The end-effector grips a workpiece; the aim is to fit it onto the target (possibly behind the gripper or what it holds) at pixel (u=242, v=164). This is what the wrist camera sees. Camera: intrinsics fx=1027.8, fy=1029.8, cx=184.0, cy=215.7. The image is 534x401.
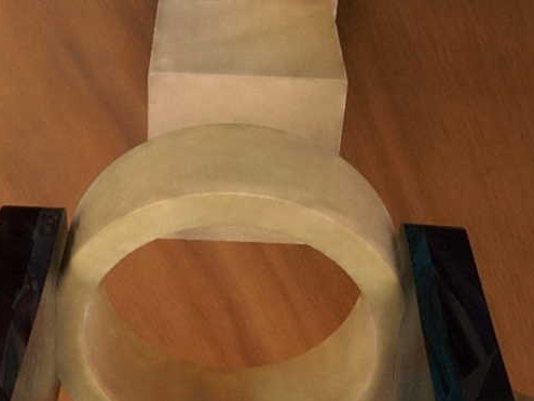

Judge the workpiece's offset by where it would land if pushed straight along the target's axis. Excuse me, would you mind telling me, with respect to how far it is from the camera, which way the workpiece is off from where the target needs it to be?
Too near the camera
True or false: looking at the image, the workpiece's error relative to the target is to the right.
False
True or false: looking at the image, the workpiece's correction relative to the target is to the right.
True
